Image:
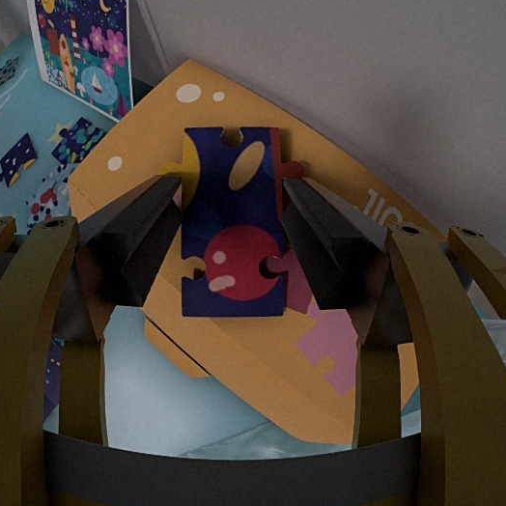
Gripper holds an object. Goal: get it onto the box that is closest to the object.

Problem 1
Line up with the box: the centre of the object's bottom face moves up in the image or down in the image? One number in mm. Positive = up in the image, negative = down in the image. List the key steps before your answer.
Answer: Lower end at (231,218), box at (278,226)
Gap along the axis ≈ 9.6 mm
Pushed straight on, it lands at (233,223)
Its miss has a component of 2.9 px up in the image
Scale that way ≈ 2.01 px/mm
Offset = 2.9 / 2.01 = 1.4 mm
Answer: -1.4
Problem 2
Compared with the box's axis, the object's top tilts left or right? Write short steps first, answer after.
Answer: Lower end at (231,218)
10 mm back along its center line: (231,215)
If it were straight, that would be at (230,212)
The difference has a component of 1.7 px right
At about 2.39 px/mm, that's 1.7 / 2.39 = 0.7 mm
Its top leans asin(0.7 / 10) = 4° that way, so its lower end points left
Answer: Right
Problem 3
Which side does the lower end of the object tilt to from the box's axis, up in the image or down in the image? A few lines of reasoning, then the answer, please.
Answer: Lower end at (231,218)
10 mm back along its center line: (231,215)
If it were straight, that would be at (230,212)
The difference has a component of 3.3 px down in the image
At about 2.29 px/mm, that's 3.3 / 2.29 = 1.4 mm
Its top leans asin(1.4 / 10) = 8° that way, so its lower end points up in the image
Answer: Up
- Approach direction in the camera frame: [0.06, 0.21, 0.97]
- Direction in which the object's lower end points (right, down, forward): [-0.01, 0.07, 1.00]
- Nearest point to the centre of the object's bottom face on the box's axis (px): (280,220)
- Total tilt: 9°
